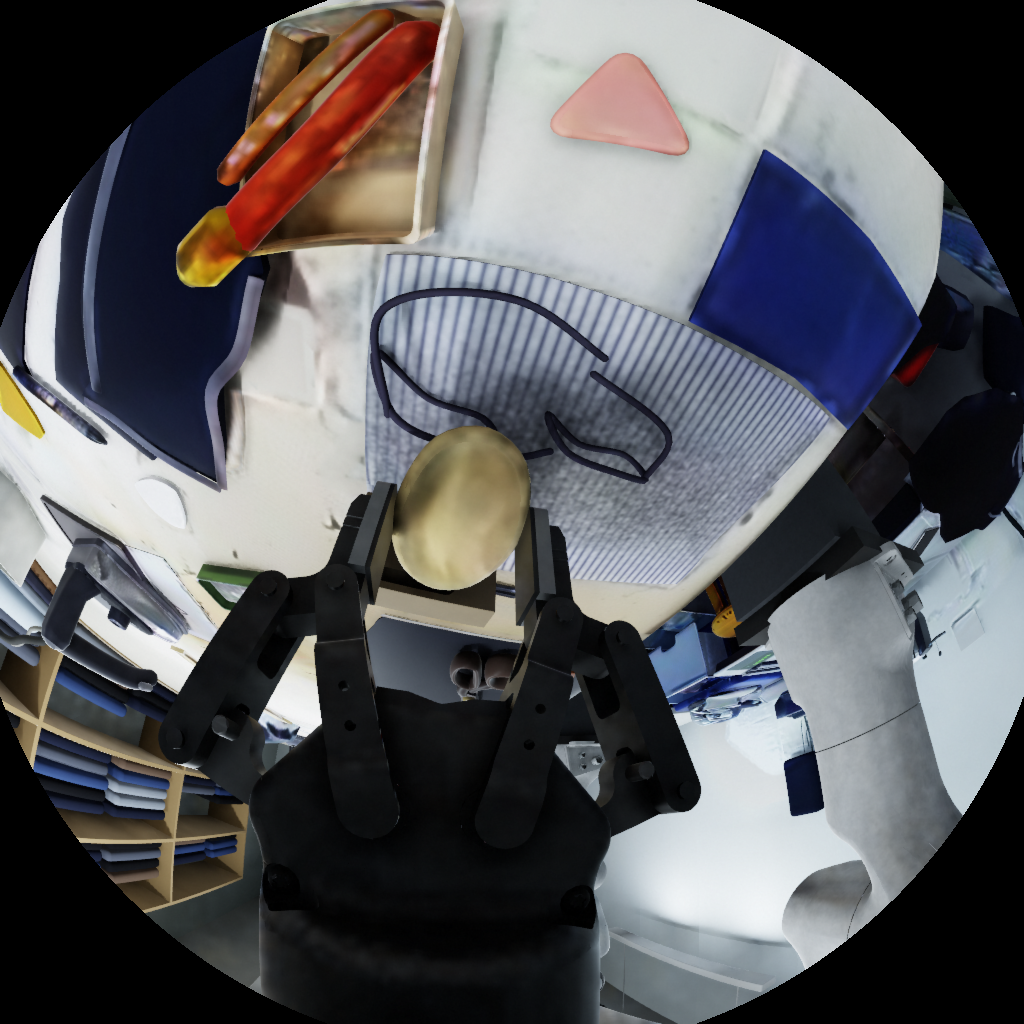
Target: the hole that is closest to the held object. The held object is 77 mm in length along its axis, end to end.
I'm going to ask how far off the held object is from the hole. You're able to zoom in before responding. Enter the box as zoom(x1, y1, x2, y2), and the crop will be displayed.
zoom(320, 330, 610, 620)
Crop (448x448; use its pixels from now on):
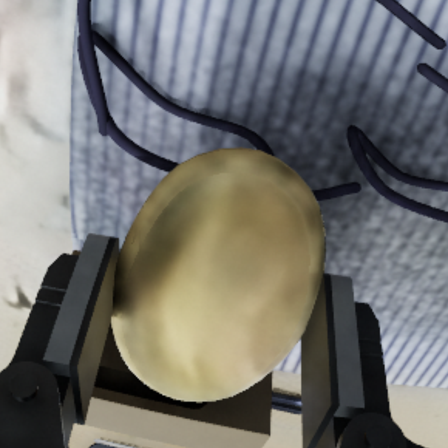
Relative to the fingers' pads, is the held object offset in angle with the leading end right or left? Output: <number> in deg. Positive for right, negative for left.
-6.4
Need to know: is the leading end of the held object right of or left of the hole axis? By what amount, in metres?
Right, 0.0100 m
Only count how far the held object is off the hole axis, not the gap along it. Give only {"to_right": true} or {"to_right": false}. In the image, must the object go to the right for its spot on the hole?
{"to_right": false}
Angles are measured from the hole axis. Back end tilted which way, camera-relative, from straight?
Away from the camera.
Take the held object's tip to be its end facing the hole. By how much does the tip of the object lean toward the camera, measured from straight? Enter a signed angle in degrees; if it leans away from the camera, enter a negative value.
8.5°
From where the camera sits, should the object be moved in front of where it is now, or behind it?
behind
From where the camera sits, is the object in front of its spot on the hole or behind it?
in front
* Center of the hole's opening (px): (144, 387)
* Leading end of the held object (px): (178, 396)
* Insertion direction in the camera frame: [-0.35, 0.64, 0.68]
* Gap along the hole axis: 0.0102 m
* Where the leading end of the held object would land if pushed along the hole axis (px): (171, 413)
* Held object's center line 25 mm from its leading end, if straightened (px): (198, 347)
